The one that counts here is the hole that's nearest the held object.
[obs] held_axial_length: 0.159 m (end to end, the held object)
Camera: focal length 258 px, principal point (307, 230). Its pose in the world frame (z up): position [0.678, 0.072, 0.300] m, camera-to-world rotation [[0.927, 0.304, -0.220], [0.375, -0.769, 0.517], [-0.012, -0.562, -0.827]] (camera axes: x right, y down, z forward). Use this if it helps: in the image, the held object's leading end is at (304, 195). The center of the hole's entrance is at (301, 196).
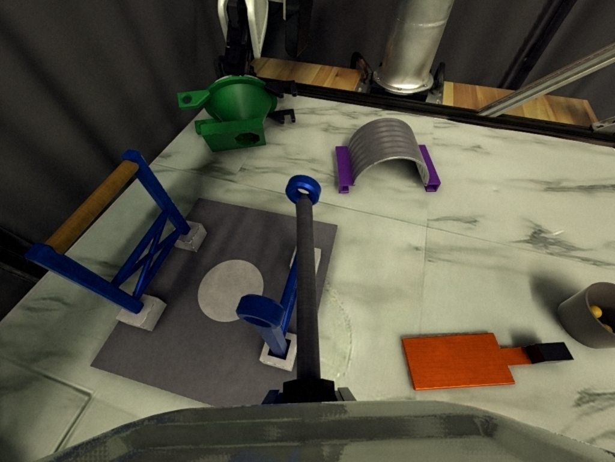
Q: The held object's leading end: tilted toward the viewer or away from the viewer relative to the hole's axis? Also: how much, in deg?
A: 6 degrees away
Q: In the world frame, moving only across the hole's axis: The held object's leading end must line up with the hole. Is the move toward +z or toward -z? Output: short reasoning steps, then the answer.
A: Move to the right ≈ -1.7 mm, along [0.96, 0.13, -0.25]
Move away from the viewer ≈ 4.7 mm, along [-0.25, -0.03, -0.97]
z: -1.7 × -0.25 + 4.7 × -0.97 = -4.1 mm
Final answer: -z
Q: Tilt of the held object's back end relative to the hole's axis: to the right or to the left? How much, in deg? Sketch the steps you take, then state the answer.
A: Leading end at (304, 195)
50 mm back along its center line: (305, 250)
If it were straight, that would be at (285, 249)
The difference has a component of 19.1 px to the right
At about 1.5 px/mm, that's 19.1 / 1.5 = 12.7 mm
Its back end leans asin(12.7 / 50) = 15° that way, so its leading end points to the left
Final answer: 15 degrees right
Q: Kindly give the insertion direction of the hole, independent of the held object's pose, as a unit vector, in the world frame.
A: [-0.14, 0.99, 0.00]
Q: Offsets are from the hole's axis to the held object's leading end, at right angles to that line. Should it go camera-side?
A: No.
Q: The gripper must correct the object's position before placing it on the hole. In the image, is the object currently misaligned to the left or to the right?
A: To the right
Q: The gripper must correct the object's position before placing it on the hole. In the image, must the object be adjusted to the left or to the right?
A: To the left
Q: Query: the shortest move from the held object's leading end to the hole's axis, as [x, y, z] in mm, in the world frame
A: [-2.8, -0.4, -4.2]
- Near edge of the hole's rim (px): (303, 190)
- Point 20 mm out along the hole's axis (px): (294, 216)
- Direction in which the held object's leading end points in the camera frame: [-0.03, -0.81, 0.58]
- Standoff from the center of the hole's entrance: 1.7 mm
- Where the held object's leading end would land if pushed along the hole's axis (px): (304, 193)
